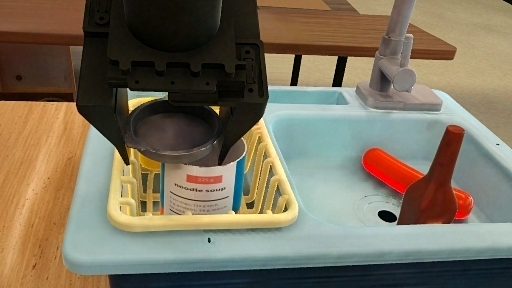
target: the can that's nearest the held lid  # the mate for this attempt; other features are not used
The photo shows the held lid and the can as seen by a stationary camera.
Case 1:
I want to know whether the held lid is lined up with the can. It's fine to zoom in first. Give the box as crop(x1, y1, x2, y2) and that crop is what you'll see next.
crop(40, 18, 310, 288)
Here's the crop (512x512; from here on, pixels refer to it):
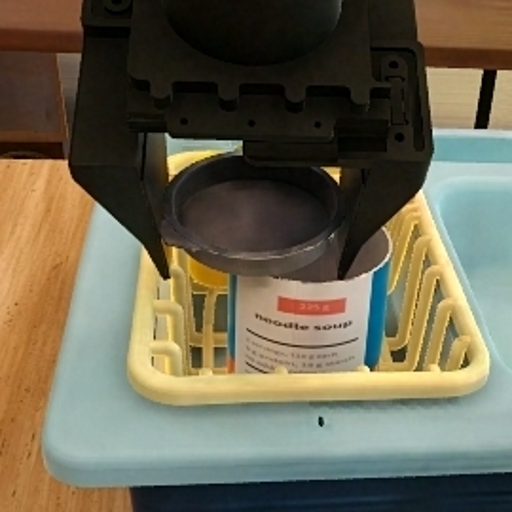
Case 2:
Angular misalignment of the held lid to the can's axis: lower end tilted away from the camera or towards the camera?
away
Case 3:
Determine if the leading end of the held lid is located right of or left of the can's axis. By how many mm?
left, 21.4 mm
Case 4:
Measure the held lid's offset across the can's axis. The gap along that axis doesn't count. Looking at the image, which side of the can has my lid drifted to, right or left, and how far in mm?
Left, 21.4 mm
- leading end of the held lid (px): (255, 225)
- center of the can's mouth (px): (311, 239)
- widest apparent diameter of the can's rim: 158 px
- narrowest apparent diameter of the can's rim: 80 px
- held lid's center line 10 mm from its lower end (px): (255, 203)
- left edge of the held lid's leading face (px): (174, 221)
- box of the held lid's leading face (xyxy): [174, 179, 334, 276]
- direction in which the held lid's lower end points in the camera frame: [-0.11, 0.78, 0.61]
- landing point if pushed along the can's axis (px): (254, 239)
